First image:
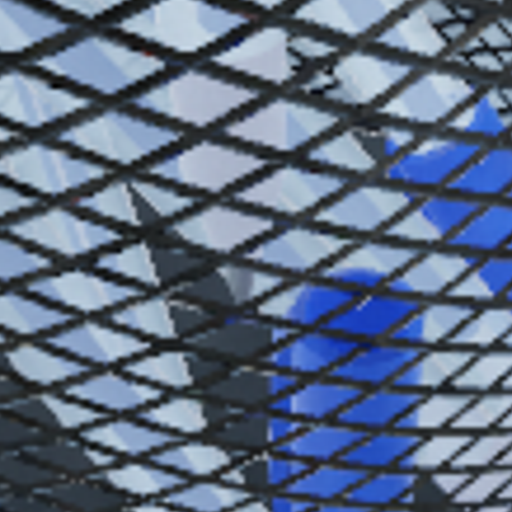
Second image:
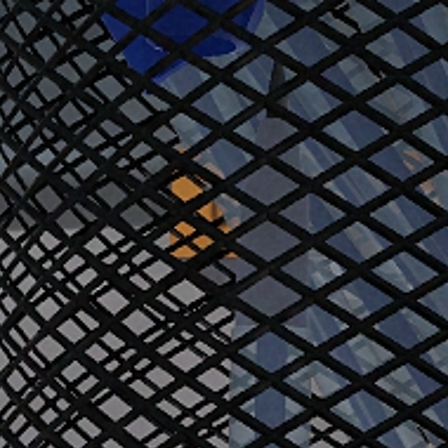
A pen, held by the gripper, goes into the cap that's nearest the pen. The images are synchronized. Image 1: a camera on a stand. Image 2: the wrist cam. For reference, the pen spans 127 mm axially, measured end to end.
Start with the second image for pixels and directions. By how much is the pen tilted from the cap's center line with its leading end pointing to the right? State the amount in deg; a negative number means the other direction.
-0.6
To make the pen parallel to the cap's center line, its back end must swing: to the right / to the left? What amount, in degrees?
Left, 0.6°
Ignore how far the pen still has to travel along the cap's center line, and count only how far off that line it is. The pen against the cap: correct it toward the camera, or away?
away
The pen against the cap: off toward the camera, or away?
toward the camera
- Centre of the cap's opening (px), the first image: (359, 313)
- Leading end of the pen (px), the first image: (243, 308)
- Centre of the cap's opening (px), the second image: (196, 44)
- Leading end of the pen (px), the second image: (278, 55)
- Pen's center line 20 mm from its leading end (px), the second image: (273, 275)
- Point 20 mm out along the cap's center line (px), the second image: (189, 262)
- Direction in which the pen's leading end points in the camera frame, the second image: [0.03, -1.00, -0.06]
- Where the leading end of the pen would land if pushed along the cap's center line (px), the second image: (279, 41)
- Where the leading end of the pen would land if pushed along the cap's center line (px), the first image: (244, 320)
